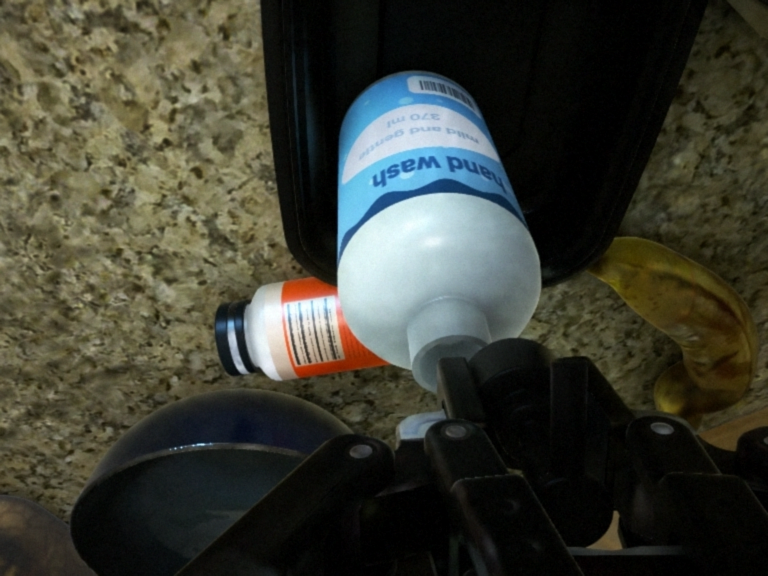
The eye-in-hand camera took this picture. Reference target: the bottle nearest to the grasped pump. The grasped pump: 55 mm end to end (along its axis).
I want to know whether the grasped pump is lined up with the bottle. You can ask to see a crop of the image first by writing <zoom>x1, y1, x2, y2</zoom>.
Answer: <zoom>240, 116, 700, 576</zoom>
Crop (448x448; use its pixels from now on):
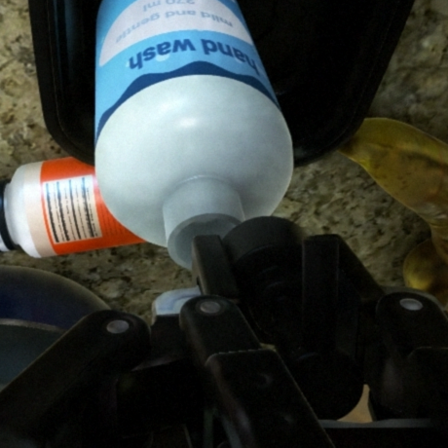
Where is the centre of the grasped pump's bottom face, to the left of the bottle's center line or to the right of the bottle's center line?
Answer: Right
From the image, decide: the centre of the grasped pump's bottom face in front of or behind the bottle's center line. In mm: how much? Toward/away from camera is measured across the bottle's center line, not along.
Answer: 1.4 mm in front
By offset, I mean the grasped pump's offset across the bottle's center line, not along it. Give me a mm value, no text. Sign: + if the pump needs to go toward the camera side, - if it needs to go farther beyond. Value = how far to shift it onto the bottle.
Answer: -1.4
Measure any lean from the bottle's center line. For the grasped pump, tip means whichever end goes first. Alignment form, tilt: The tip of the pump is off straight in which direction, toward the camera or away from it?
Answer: The tip is off straight by 22° away from the camera.
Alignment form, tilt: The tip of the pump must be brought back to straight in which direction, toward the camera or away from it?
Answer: The tip must be brought back 22° toward the camera.
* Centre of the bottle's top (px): (208, 243)
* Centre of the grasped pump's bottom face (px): (265, 262)
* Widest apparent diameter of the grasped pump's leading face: 103 px
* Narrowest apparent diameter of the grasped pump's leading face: 92 px
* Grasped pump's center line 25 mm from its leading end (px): (285, 309)
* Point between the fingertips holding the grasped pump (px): (264, 265)
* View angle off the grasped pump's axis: 27°
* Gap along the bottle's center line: 12.8 mm
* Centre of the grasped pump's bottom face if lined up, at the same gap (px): (214, 277)
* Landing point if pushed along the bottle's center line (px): (255, 229)
